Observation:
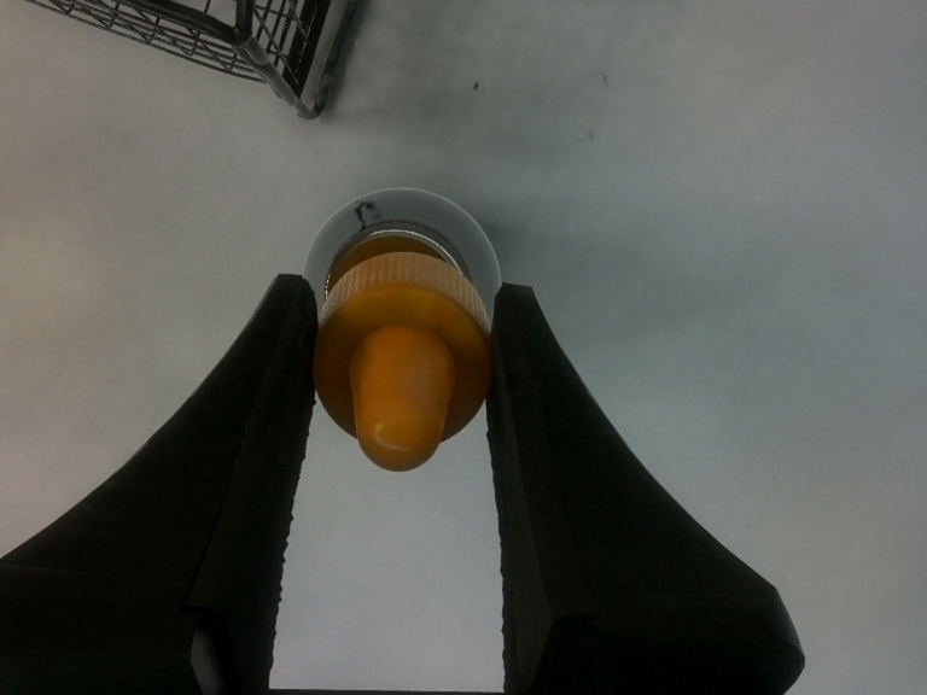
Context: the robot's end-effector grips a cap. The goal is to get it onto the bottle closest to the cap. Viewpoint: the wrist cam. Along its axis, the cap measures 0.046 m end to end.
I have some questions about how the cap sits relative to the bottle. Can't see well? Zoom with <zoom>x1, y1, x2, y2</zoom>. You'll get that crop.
<zoom>230, 150, 560, 480</zoom>
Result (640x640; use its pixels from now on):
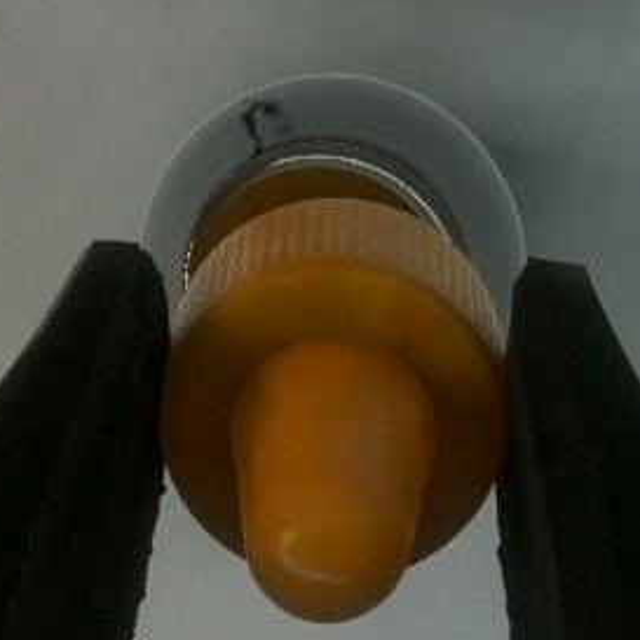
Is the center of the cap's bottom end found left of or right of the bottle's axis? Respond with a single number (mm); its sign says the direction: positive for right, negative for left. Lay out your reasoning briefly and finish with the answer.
Leading end at (338, 355), bottle at (318, 293)
Gap along the axis ≈ 6.0 mm
Pushed straight on, it lands at (339, 350)
Its miss has a component of 19.8 px right
Scale that way ≈ 10.03 px/mm
Offset = 19.8 / 10.03 = 2.0 mm
=> 2.0
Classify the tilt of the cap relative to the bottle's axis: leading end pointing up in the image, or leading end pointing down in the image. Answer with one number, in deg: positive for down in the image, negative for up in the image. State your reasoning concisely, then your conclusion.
Leading end at (338, 355)
30 mm back along its center line: (331, 480)
If it were straight, that would be at (331, 391)
The difference has a component of 91.2 px down in the image
At about 12.76 px/mm, that's 91.2 / 12.76 = 7.1 mm
Its rear end leans asin(7.1 / 30) = 14° that way, so its leading end points up in the image
=> -14
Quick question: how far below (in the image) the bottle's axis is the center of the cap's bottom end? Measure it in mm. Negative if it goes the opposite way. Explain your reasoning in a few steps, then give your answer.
Leading end at (338, 355), bottle at (318, 293)
Gap along the axis ≈ 6.0 mm
Pushed straight on, it lands at (339, 350)
Its miss has a component of 57.0 px down in the image
Scale that way ≈ 9.94 px/mm
Offset = 57.0 / 9.94 = 5.7 mm
=> 5.7
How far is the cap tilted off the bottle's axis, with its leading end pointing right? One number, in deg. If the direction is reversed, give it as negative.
0
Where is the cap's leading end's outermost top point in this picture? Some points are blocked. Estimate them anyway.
(336, 195)
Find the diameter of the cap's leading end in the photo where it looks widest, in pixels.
328 px
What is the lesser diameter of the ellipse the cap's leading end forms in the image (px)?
306 px
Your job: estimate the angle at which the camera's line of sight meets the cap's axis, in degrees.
19 deg
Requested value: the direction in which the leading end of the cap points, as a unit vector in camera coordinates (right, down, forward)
[-0.05, -0.34, 0.94]
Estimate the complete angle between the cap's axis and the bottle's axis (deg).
14 deg
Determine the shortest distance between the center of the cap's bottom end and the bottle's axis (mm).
6.1 mm
